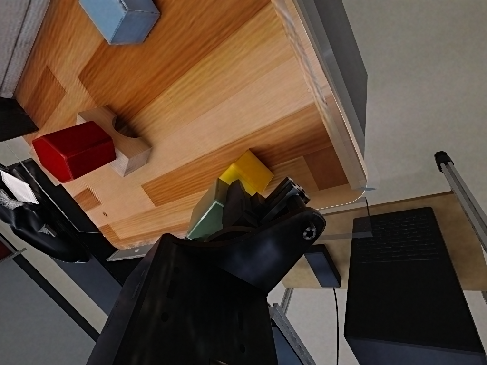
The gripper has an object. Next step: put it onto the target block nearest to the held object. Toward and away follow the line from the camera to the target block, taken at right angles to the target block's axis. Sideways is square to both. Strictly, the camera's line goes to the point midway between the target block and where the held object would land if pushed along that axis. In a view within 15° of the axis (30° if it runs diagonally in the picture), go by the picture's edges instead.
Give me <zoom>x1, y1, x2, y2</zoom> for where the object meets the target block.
<zoom>170, 130, 290, 250</zoom>
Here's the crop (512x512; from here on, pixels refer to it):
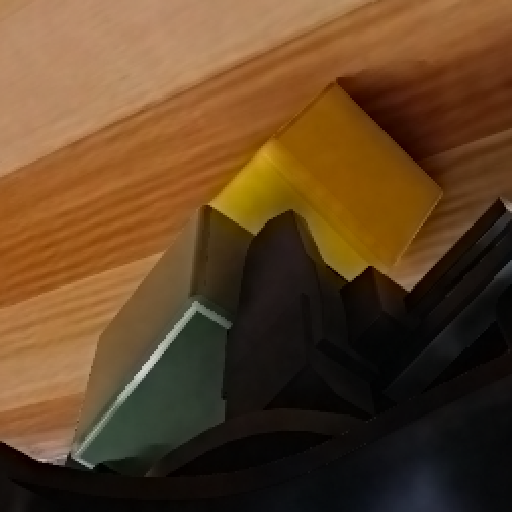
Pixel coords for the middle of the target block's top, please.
(280, 252)
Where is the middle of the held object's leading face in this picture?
(227, 318)
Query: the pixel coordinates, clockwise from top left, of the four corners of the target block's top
(262, 144), (391, 272), (295, 348), (179, 233)
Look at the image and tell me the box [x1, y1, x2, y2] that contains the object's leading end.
[95, 197, 359, 427]
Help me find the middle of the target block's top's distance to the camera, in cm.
17.0 cm
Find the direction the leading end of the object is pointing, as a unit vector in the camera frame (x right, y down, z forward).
[-0.06, -0.41, 0.91]
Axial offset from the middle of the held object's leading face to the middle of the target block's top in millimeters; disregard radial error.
19.9 mm
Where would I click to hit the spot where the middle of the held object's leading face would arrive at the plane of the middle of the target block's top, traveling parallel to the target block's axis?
(283, 253)
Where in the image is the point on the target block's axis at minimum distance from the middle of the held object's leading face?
(224, 317)
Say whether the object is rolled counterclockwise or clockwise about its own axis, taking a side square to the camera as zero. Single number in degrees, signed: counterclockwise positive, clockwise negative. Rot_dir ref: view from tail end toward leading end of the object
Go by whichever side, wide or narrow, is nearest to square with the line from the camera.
-34
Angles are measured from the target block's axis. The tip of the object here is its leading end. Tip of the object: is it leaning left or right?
Left.
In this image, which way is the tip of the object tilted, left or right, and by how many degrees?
Left, 18 degrees
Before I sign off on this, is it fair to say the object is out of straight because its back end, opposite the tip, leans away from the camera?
No
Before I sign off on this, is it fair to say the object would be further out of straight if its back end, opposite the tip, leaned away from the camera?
No
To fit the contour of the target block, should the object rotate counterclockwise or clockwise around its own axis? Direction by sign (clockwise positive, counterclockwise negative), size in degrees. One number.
+3
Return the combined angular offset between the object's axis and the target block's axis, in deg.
29°
